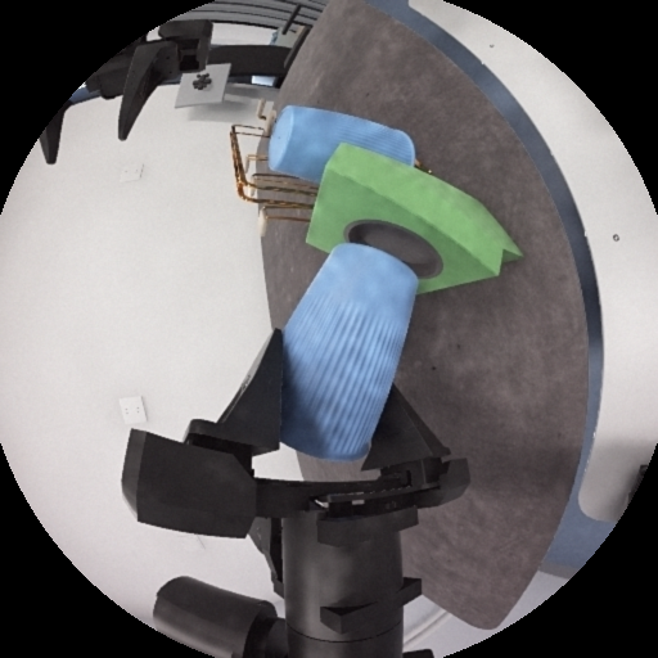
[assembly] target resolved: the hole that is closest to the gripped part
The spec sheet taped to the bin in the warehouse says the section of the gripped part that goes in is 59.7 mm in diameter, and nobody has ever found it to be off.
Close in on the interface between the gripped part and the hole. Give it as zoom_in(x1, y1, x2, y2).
zoom_in(250, 170, 580, 500)
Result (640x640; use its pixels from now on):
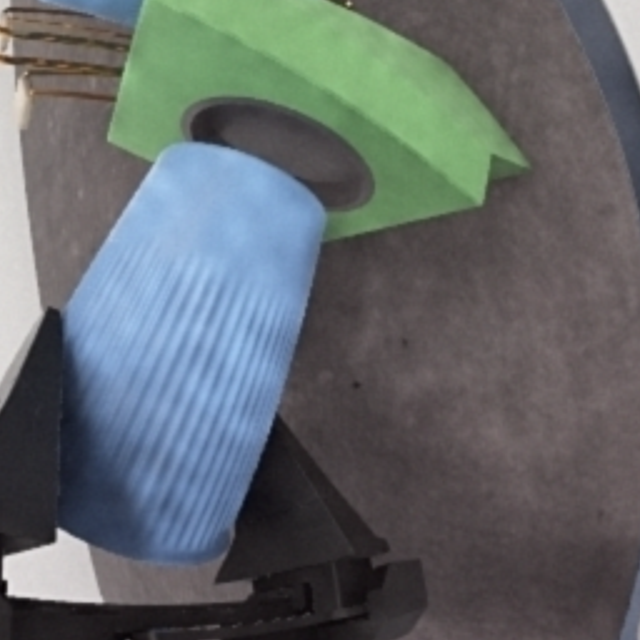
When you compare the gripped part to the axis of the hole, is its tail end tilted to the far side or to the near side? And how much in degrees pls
3 degrees to the far side
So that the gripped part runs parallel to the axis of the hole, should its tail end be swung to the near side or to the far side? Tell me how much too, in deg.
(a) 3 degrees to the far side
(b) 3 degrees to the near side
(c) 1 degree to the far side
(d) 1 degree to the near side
b
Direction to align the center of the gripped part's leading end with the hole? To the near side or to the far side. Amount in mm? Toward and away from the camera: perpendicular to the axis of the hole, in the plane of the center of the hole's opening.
4.2 mm to the far side
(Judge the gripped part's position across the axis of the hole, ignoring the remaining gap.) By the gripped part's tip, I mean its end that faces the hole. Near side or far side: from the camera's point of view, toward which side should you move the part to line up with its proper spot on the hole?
Far side
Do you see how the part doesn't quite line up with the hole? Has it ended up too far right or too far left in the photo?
It's ended up too far left.
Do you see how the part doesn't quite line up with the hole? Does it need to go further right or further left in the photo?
It needs to go further right.
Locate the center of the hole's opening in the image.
(275, 161)
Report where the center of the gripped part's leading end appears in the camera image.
(243, 187)
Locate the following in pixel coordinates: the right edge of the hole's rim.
(358, 199)
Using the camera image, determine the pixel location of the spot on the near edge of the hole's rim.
(295, 117)
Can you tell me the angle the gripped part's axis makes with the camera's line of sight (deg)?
71
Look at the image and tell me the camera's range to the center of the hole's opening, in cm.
16.3 cm
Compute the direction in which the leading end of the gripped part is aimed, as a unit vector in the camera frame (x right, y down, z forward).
[0.40, -0.92, 0.02]
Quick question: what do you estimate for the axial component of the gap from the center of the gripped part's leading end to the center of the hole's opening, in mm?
15.3
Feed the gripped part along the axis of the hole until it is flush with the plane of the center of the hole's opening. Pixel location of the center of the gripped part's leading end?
(259, 148)
